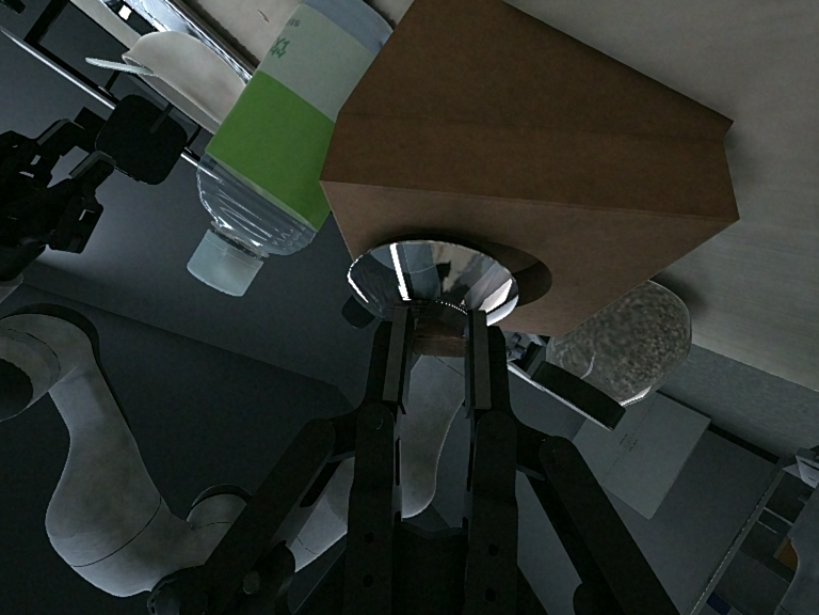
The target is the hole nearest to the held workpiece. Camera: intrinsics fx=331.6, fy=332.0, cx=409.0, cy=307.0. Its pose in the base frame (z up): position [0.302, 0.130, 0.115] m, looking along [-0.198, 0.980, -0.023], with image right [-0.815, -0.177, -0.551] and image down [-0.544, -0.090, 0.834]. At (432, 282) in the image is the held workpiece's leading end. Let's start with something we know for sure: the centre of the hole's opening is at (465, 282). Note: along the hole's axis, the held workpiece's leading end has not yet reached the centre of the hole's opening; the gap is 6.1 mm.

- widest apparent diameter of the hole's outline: 166 px
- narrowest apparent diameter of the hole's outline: 71 px
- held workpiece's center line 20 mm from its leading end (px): (427, 319)
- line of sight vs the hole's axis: 65.3 degrees
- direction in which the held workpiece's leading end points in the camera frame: [0.13, -0.87, 0.47]
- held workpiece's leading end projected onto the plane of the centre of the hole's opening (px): (433, 271)
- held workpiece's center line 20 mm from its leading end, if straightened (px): (427, 321)

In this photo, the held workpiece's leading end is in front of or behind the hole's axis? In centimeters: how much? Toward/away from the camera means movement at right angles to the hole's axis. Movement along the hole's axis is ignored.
0.90 cm in front

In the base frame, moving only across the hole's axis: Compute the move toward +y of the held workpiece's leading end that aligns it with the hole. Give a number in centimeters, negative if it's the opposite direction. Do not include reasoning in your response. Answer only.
0.30

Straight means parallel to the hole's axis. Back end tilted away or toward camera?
toward

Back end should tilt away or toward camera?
away

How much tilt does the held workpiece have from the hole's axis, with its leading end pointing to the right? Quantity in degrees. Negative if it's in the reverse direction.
-1.2

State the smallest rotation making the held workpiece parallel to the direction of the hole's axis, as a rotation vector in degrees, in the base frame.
[-8, -1, -3]

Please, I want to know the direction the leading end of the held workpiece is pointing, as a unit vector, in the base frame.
[0.28, 0.51, -0.81]

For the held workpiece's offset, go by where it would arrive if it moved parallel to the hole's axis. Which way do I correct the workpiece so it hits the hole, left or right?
right

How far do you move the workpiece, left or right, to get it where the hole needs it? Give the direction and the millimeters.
16.4 mm right

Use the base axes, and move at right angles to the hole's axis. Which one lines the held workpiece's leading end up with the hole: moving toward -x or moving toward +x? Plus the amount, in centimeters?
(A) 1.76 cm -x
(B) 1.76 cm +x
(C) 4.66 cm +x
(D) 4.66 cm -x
A

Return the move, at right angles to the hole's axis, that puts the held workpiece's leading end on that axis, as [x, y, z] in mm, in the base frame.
[-17.6, 3.0, -5.3]
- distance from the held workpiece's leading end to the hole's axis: 1.87 cm
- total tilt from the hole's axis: 8.5 degrees
